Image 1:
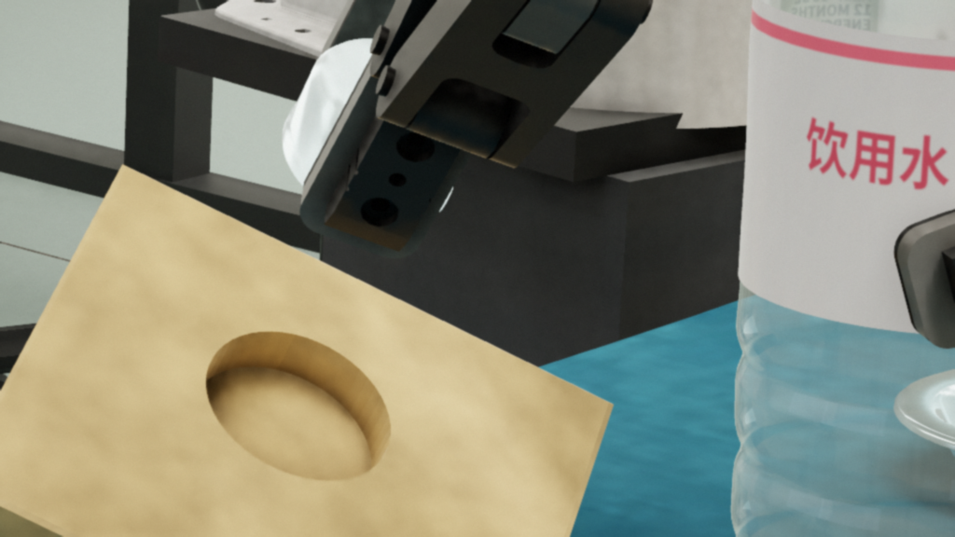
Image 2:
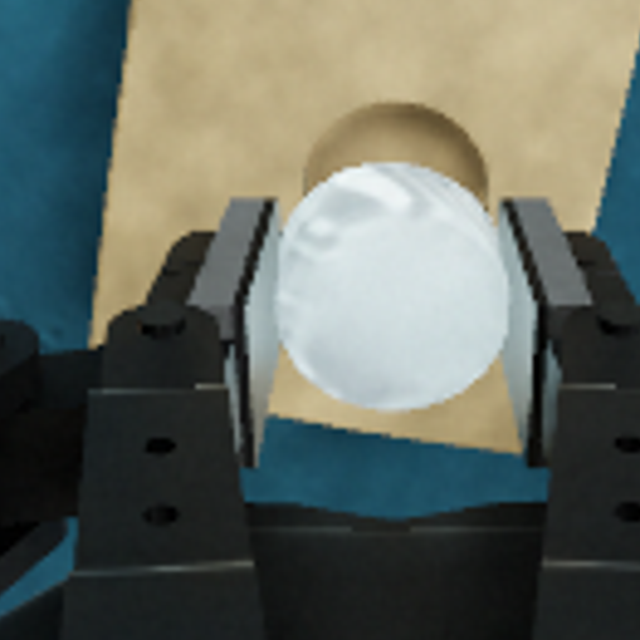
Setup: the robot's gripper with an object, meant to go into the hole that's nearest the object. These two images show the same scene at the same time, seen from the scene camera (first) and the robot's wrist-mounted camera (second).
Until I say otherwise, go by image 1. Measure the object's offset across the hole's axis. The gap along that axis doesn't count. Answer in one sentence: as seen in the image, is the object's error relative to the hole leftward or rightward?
Its error is leftward.
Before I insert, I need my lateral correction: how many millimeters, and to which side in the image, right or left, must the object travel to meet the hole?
9.9 mm, right
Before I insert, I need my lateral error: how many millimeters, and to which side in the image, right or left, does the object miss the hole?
9.9 mm, left
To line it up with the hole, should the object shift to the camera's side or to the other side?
the other side
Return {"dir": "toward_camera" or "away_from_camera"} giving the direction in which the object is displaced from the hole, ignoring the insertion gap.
{"dir": "toward_camera"}
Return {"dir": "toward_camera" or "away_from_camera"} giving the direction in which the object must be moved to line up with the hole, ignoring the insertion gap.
{"dir": "away_from_camera"}
